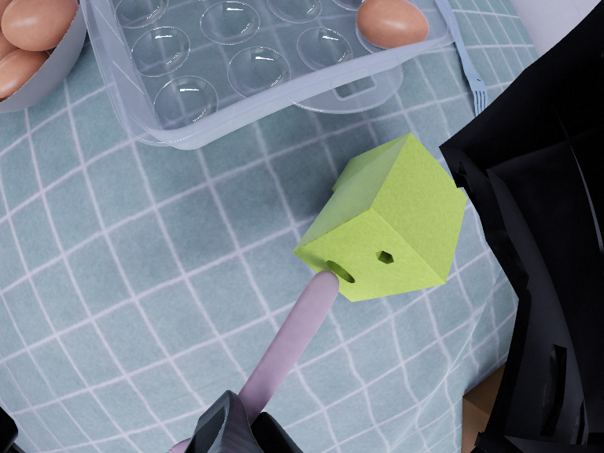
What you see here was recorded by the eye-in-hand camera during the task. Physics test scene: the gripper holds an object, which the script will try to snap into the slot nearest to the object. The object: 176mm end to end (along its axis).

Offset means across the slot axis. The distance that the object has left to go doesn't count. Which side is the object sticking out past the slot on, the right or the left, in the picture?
left
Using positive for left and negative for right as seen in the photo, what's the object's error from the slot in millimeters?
+3.1 mm
